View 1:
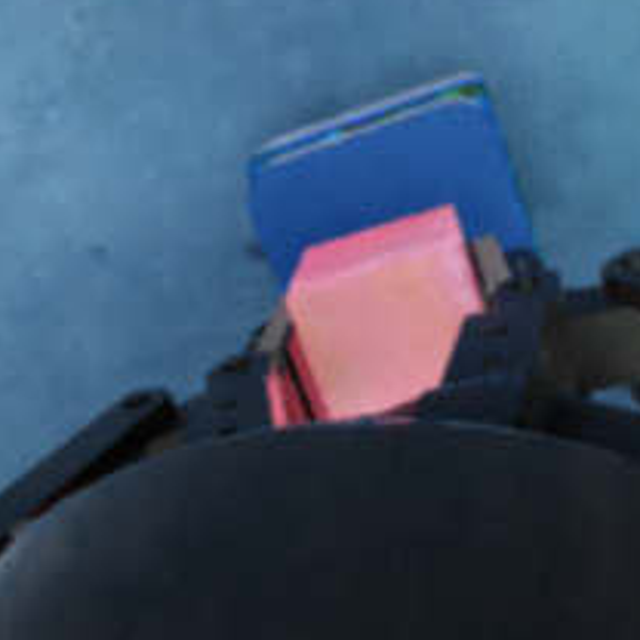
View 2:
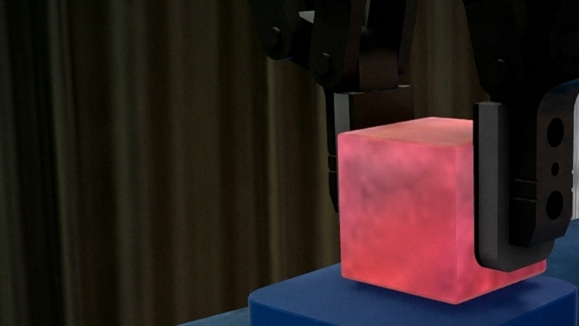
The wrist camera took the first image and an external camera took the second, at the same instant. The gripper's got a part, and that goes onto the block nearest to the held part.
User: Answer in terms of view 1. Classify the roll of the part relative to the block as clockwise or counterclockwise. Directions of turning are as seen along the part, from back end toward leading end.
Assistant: clockwise

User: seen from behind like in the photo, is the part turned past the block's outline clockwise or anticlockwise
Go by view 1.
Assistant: clockwise
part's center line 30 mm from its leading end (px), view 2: [441, 152]
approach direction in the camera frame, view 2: [0.03, 0.98, 0.18]
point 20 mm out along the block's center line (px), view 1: [400, 283]
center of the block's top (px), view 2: [412, 290]
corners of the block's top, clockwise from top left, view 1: [234, 178], [484, 90], [563, 329], [327, 406]
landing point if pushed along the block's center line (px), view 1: [401, 292]
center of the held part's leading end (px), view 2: [443, 275]
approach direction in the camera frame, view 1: [0.01, -0.15, 0.99]
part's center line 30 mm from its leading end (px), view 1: [400, 344]

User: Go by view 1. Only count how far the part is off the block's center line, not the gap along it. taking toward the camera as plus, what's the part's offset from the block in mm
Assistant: -9 mm

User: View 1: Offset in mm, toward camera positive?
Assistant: -9 mm
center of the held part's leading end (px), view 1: [401, 296]
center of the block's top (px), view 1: [401, 257]
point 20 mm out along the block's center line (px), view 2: [411, 208]
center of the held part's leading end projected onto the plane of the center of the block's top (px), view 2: [443, 284]
